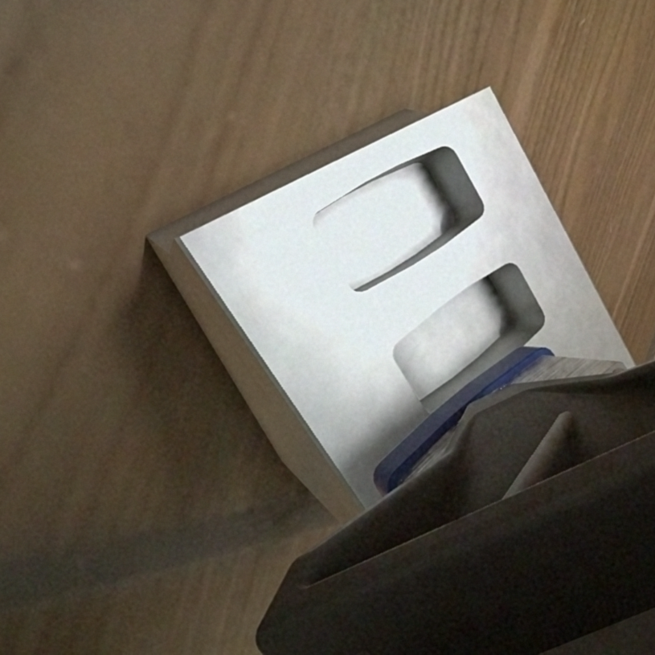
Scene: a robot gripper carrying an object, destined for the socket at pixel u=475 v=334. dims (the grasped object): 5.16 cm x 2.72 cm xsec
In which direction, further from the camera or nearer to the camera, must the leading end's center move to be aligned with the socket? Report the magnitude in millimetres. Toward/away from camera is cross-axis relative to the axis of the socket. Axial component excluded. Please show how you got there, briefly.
Leading end at [474, 439], socket at [475, 334]
Gap along the axis ≈ 29.5 mm
Pushed straight in, it lands at [425, 423]
Its miss has a component of 34.3 px nearer to the camera
Scale that way ≈ 2.92 px/mm
Offset = 34.3 / 2.92 = 11.7 mm
Answer: Further, 11.7 mm
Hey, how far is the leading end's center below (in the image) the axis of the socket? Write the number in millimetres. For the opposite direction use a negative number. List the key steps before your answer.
Leading end at [474, 439], socket at [475, 334]
Gap along the axis ≈ 29.5 mm
Pushed straight in, it lands at [425, 423]
Its miss has a component of 95.2 px toward the bottom of the picture
Scale that way ≈ 3.34 px/mm
Offset = 95.2 / 3.34 = 28.5 mm
Answer: 28.5
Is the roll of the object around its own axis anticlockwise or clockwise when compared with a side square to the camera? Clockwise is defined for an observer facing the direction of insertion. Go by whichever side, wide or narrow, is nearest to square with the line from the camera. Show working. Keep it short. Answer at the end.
Across its leading end, its midline runs from [392, 512] to [543, 377]
Square to the camera, that would run from [437, 545] to [507, 344]
So it's rolled about 33° clockwise
Answer: Clockwise
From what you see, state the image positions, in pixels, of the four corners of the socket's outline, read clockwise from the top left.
[385, 345], [512, 255], [550, 325], [433, 423]
